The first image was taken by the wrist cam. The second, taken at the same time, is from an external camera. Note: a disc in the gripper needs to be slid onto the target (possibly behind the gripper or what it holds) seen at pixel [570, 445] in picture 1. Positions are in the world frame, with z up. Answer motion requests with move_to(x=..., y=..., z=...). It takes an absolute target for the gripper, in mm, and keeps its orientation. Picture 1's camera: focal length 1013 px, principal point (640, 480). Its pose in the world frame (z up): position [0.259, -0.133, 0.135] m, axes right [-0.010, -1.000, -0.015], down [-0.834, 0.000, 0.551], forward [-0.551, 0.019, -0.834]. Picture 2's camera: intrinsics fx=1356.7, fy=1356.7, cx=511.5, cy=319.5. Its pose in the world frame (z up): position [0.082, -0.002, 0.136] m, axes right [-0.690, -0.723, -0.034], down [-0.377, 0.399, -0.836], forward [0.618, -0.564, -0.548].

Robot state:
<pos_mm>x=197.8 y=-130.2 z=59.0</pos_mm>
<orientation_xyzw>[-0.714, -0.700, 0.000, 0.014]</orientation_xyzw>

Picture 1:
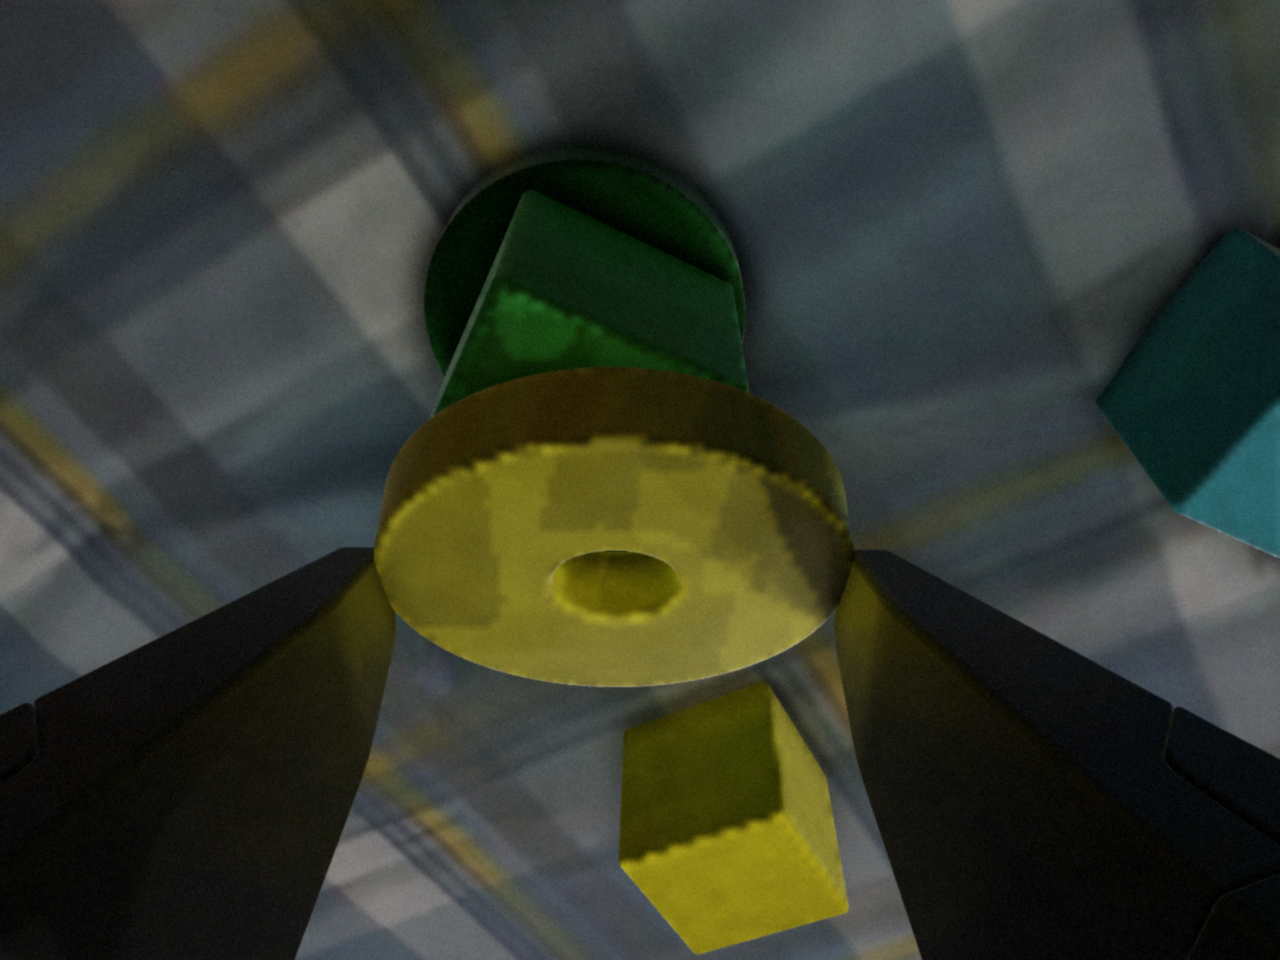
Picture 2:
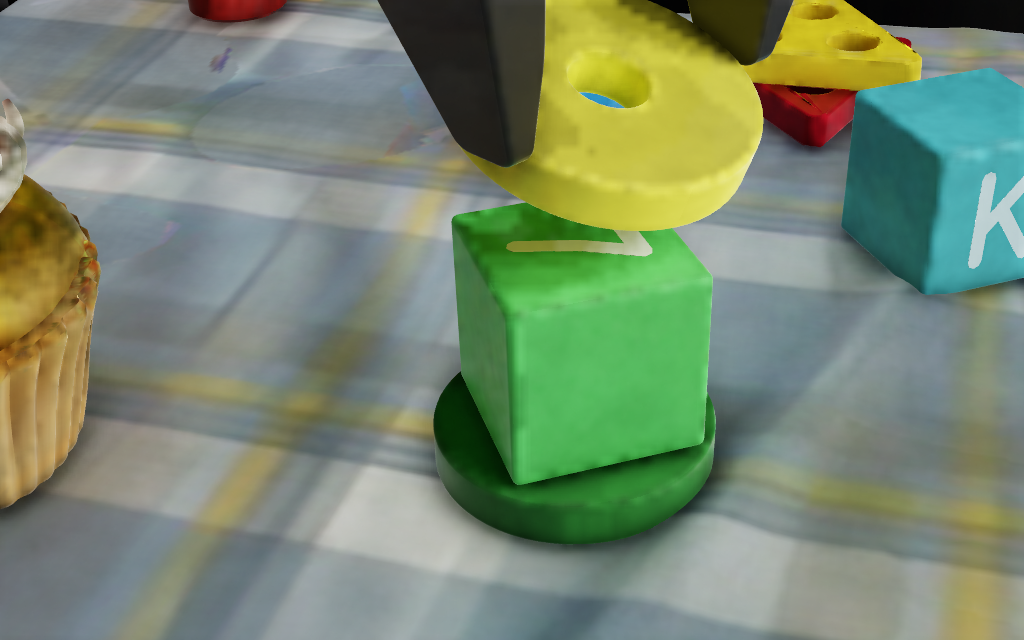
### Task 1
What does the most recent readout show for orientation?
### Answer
[-0.714, -0.700, 0.000, 0.014]
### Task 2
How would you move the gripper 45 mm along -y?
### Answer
move_to(x=197.8, y=-175.2, z=59.0)
